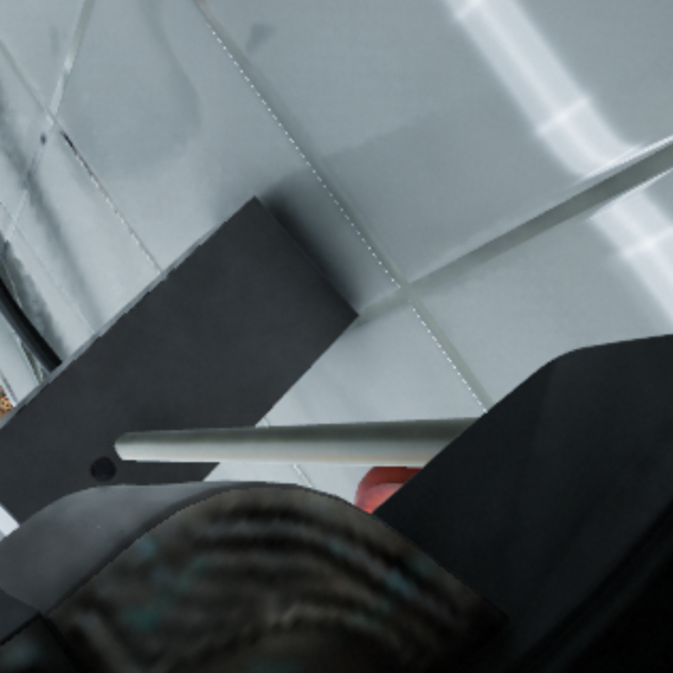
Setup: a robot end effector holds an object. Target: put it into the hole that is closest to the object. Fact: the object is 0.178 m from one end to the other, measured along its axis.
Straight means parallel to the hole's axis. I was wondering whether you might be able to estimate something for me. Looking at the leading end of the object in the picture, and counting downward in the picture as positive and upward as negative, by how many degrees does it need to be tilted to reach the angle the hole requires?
+3°
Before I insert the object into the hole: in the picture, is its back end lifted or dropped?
Dropped
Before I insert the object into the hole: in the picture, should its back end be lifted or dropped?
Lifted
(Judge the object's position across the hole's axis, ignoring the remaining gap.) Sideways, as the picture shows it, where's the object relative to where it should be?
Too far left
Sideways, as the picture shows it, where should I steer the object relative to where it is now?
Further right
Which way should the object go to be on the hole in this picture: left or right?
right
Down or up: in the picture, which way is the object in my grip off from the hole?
up
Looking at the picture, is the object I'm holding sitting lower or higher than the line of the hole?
higher
